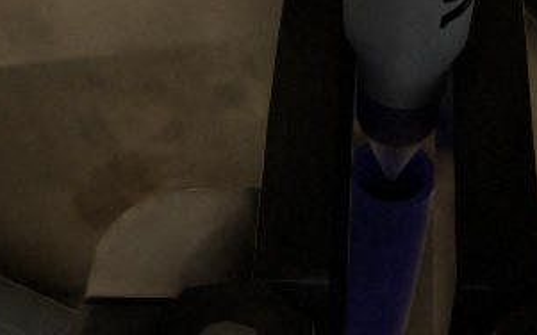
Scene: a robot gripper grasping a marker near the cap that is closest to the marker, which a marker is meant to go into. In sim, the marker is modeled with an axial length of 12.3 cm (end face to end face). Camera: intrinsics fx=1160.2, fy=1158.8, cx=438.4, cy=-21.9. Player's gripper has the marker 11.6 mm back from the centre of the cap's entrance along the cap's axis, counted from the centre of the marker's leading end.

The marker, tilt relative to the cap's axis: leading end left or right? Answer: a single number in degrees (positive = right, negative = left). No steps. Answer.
1
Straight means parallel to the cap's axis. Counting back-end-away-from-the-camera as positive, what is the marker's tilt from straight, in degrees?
-17 degrees
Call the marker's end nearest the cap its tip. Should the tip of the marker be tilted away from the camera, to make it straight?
No
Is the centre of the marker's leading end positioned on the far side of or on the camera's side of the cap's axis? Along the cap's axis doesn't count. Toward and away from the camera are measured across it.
Camera's side
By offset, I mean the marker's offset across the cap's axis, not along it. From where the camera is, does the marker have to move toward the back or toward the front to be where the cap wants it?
back
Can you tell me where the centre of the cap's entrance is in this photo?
(390,173)
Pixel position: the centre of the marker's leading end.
(390,177)
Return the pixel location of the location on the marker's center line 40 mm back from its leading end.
(407,14)
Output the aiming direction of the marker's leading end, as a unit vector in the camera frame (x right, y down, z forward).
[-0.07, 0.50, 0.86]
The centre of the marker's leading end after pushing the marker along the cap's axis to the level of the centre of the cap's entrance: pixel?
(383,235)
